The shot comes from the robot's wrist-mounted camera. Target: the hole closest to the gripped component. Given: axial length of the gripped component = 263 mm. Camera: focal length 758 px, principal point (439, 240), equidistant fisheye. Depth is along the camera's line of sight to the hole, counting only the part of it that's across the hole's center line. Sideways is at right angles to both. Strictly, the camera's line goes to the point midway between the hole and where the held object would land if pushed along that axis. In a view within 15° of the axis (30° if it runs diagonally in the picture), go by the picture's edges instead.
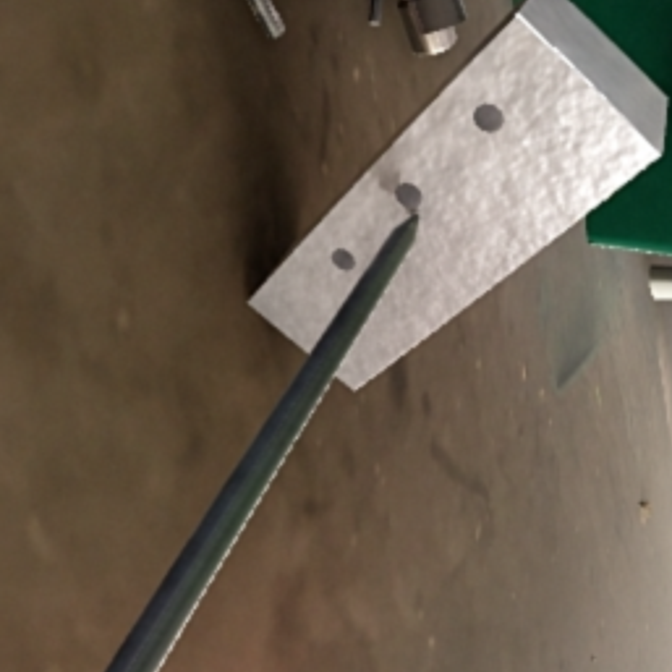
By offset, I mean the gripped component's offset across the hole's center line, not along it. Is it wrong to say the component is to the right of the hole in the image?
No
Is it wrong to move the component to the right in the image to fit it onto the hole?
Yes
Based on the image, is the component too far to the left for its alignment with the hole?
No
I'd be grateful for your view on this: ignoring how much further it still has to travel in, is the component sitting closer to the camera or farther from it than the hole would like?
farther
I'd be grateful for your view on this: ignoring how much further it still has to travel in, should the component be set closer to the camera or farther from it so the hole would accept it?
closer
